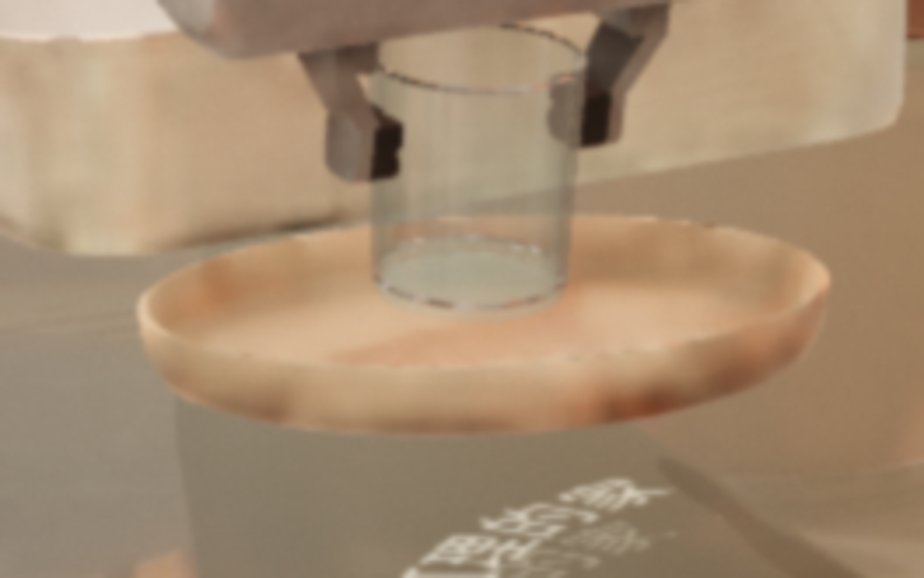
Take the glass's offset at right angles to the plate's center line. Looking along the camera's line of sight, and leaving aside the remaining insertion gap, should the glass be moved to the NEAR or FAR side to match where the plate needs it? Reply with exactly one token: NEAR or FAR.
FAR
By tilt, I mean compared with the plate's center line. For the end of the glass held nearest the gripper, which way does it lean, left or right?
right
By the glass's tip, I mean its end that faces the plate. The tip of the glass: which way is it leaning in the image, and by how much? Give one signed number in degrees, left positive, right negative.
5°
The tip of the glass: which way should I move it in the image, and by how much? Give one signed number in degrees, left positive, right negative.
-5°
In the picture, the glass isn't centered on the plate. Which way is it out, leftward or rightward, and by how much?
Leftward, 3.4 mm
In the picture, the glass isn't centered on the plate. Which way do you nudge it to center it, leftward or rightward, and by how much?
Rightward, 3.4 mm
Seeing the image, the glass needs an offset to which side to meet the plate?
The right
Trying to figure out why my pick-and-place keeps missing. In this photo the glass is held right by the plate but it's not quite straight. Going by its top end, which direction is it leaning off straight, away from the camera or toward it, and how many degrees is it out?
Toward the camera, 8°
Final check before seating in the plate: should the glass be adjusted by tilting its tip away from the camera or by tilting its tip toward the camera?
It should be adjusted by tilting its tip 8° toward the camera.
